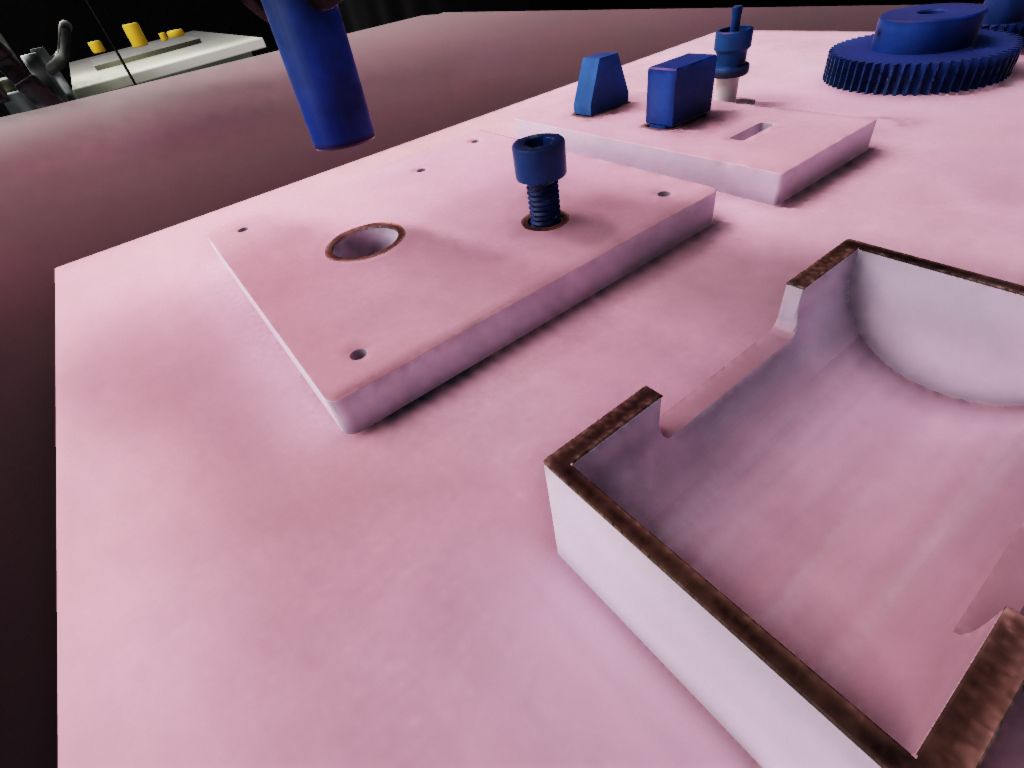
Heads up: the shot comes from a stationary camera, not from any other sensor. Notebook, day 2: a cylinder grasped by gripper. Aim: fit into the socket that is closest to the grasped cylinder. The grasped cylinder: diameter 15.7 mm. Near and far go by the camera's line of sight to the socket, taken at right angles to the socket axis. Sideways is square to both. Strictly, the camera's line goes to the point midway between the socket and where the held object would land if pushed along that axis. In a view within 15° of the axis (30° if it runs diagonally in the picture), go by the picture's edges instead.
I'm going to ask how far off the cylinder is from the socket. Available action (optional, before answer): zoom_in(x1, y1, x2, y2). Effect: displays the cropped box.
zoom_in(60, 0, 450, 390)
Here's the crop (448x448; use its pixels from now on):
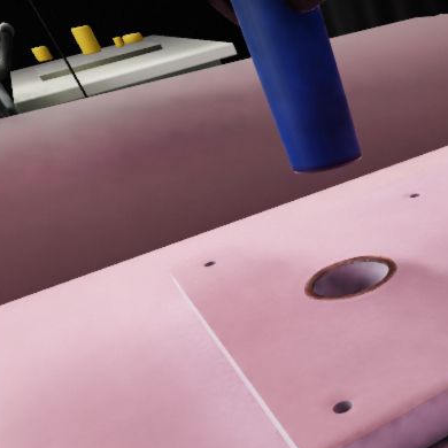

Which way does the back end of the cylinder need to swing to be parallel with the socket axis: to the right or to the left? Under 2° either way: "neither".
neither

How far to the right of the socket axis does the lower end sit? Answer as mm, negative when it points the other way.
4

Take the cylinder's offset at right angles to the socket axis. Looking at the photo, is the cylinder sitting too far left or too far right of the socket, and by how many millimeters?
Too far right, 4 mm

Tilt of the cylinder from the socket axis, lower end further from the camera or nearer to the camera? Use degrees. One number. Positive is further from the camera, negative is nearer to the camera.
-4

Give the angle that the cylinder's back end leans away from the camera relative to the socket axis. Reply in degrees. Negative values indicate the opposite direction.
4

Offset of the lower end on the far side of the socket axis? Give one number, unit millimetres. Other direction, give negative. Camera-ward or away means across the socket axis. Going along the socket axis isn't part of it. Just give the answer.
7

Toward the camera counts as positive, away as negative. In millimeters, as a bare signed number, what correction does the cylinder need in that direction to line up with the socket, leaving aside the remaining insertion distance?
7
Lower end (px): (328, 164)
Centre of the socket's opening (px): (350, 277)
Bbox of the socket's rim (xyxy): [312, 259, 388, 296]
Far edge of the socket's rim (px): (346, 262)
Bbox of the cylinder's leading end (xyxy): [293, 155, 363, 174]
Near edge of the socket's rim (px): (355, 292)
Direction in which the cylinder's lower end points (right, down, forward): [0.15, 0.78, 0.61]
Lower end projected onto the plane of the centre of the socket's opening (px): (362, 261)
